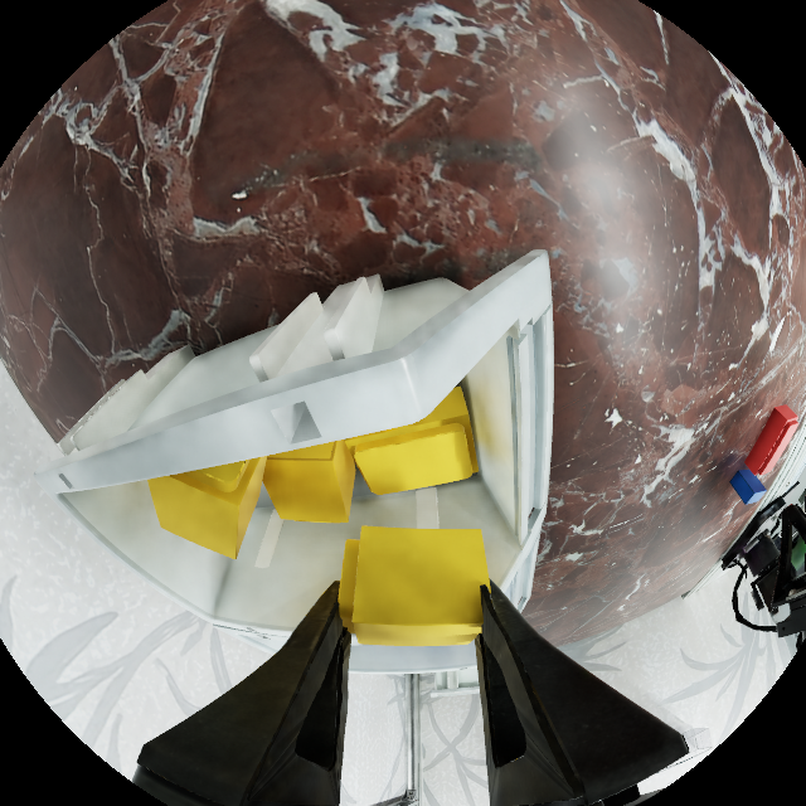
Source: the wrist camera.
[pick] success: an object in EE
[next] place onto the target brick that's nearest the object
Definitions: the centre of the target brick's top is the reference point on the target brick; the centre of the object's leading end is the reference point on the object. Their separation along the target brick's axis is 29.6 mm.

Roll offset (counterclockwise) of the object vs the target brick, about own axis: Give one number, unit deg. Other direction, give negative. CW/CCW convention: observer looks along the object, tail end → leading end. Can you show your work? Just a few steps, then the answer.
Across its leading end, its midline runs from (362, 548) to (470, 550)
Matched to the target brick, that would run from (366, 556) to (471, 542)
So it's rolled about 20° clockwise
Answer: -20
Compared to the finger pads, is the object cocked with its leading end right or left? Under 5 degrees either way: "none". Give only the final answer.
none
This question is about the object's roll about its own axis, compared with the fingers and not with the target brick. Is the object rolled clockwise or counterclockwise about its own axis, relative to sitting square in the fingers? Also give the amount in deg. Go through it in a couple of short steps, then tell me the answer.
Across its leading end, its midline runs from (362, 548) to (470, 550)
Square in the fingers, that would run from (363, 550) to (471, 548)
So it's rolled about 6° clockwise
Answer: Clockwise, 6 degrees
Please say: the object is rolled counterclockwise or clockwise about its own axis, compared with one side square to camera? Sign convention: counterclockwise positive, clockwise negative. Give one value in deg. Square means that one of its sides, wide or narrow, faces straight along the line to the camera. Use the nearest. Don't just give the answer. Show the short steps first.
Across its leading end, its midline runs from (362, 548) to (470, 550)
Square to the camera, that would run from (363, 551) to (471, 548)
So it's rolled about 6° clockwise
Answer: -6
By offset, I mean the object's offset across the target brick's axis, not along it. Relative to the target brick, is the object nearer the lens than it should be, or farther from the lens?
Farther
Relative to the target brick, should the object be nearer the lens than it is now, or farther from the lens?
Nearer
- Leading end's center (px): (417, 550)
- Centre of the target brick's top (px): (415, 466)
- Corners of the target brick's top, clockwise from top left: (350, 452), (464, 428), (474, 477), (374, 496)
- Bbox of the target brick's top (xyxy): [350, 428, 474, 496]
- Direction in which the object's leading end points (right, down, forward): [0.01, -0.59, 0.81]
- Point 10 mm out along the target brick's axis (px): (416, 486)
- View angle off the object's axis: 62 degrees
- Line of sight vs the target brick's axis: 46 degrees
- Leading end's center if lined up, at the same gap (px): (417, 531)
